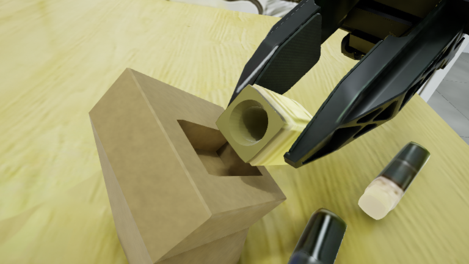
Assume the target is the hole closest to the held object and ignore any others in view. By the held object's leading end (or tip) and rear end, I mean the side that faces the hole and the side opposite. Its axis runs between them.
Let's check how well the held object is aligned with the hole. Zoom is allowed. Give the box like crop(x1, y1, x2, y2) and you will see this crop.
crop(150, 30, 370, 250)
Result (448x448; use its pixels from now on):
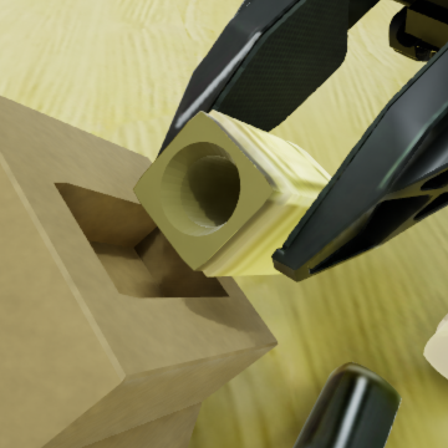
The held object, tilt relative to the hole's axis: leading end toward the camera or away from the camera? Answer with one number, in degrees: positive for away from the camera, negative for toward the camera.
5
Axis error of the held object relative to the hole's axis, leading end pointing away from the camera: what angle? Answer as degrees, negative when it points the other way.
5
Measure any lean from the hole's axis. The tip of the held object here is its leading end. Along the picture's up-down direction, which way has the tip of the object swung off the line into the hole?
Downward
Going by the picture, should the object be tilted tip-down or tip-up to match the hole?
tip-up
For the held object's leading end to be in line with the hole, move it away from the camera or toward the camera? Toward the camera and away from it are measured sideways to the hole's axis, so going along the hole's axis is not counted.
toward
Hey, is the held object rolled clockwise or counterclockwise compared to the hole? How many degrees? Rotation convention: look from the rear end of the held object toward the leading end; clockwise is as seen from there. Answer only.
clockwise, 2 degrees
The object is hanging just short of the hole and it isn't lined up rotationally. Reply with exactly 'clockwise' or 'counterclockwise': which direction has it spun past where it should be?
clockwise
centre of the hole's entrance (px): [151, 245]
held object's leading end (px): [218, 236]
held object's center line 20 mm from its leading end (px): [286, 163]
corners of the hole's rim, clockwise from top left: [50, 178], [171, 211], [230, 297], [122, 298]
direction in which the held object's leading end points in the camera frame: [-0.61, 0.70, 0.36]
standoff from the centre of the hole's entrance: 8.7 mm
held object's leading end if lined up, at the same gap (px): [184, 216]
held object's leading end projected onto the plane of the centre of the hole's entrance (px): [186, 263]
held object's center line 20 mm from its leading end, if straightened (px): [295, 170]
